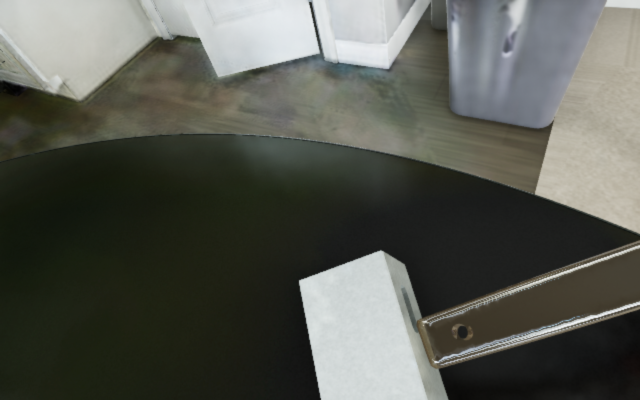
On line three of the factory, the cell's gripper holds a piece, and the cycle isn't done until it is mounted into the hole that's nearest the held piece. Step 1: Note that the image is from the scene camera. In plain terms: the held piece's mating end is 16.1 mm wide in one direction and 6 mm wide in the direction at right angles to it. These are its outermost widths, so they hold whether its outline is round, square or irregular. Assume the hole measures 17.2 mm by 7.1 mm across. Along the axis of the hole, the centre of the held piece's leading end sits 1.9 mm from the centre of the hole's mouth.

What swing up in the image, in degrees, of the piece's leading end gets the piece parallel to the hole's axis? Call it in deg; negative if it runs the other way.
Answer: 4

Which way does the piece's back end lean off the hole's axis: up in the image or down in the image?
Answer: Up

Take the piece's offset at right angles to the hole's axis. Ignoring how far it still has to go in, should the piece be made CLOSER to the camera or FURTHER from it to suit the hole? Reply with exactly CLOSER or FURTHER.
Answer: FURTHER

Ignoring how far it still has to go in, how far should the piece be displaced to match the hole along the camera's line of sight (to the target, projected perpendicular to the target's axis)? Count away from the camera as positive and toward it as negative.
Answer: +5.0 mm

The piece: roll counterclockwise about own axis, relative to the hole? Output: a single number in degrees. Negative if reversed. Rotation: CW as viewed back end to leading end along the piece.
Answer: -1

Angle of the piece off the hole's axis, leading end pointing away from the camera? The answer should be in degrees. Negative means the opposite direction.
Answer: 7

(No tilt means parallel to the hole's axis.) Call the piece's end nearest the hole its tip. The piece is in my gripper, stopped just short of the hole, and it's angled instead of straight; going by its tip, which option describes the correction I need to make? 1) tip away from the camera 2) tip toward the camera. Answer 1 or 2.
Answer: 2
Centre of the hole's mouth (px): (409, 308)
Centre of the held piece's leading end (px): (424, 344)
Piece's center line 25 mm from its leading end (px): (498, 319)
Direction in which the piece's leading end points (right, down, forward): [-0.78, 0.46, 0.43]
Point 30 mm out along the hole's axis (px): (495, 282)
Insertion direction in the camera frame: [-0.86, 0.38, 0.34]
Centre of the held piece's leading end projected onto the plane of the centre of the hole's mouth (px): (418, 346)
